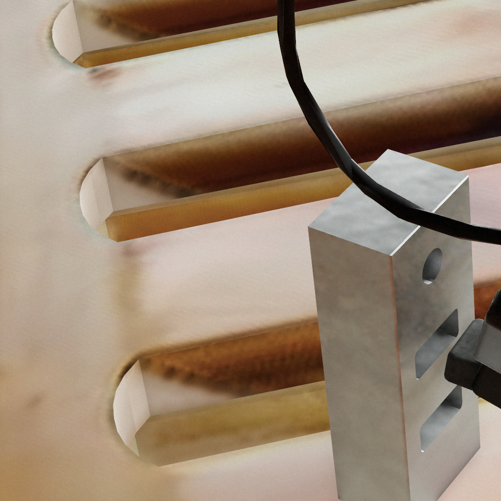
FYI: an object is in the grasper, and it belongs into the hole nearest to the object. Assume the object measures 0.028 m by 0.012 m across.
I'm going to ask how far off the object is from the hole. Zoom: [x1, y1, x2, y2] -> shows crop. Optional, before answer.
[370, 280, 490, 400]
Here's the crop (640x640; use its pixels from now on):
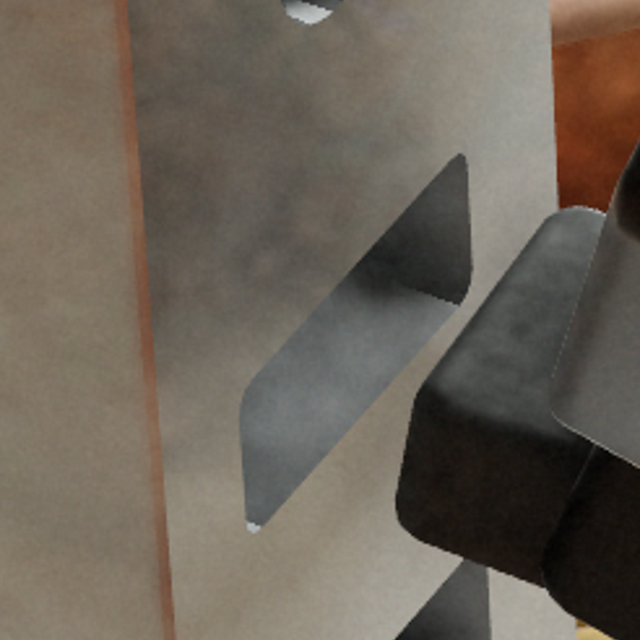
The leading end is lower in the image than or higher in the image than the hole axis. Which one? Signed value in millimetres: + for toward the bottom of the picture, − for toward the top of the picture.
-1.5
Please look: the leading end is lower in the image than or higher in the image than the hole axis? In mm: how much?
Higher, 1.5 mm
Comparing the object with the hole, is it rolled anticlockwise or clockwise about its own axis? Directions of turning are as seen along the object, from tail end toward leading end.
Clockwise
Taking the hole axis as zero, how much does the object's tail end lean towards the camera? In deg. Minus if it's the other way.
-11
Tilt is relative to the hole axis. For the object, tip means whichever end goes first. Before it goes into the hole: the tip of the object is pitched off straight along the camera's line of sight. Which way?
Toward the lens
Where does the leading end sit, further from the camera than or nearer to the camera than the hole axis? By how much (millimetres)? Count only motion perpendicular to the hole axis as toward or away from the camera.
Further, 2.3 mm
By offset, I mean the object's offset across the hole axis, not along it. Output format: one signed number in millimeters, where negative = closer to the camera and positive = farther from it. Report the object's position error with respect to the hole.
2.3
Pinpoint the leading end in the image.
(469, 359)
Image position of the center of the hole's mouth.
(357, 341)
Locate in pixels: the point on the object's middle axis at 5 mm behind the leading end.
(538, 385)
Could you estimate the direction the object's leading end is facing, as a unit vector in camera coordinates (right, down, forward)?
[-0.88, -0.33, 0.33]
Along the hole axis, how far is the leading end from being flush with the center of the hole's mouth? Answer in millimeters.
7.1 mm
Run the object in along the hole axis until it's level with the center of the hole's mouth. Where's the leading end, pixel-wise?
(378, 325)
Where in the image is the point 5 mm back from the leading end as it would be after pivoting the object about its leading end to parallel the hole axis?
(533, 383)
